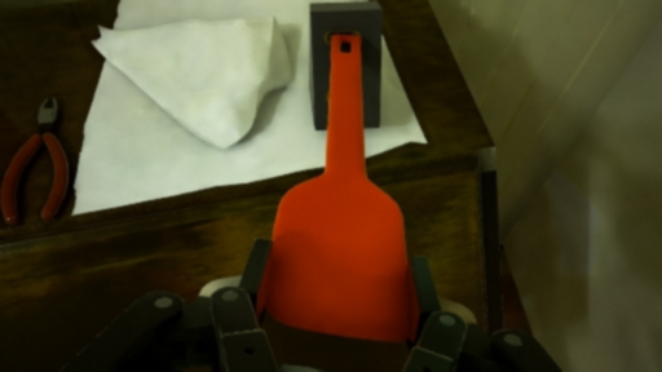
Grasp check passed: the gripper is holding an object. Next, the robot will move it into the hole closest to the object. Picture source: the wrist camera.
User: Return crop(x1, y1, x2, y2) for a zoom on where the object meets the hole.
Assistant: crop(290, 0, 420, 130)
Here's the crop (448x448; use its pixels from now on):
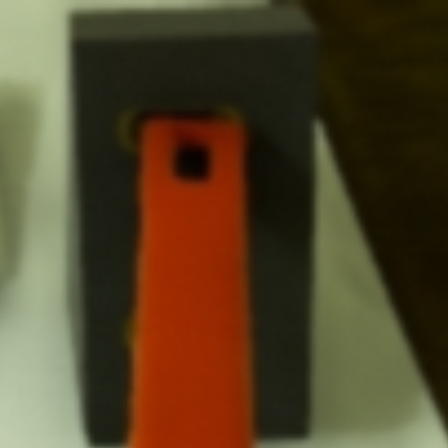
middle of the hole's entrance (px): [181, 129]
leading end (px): [194, 130]
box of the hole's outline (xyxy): [128, 110, 233, 148]
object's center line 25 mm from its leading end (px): [194, 180]
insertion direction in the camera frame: [-0.05, -0.49, 0.87]
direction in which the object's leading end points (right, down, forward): [0.03, -0.63, 0.77]

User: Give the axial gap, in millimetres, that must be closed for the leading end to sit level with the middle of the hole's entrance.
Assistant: Unclear when looking along the axis: roughly 0 to 16 mm. A side view would settle it.
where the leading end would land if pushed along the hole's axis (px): [193, 126]
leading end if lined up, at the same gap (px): [182, 133]
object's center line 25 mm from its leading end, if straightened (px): [204, 159]

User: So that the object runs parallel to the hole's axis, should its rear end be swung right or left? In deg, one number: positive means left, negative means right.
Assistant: -5

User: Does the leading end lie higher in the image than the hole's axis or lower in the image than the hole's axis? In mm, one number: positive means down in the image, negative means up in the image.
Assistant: -0.5

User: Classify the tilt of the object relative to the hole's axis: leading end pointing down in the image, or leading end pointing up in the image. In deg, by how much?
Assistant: 10° up

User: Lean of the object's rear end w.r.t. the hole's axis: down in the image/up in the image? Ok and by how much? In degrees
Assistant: 10° down
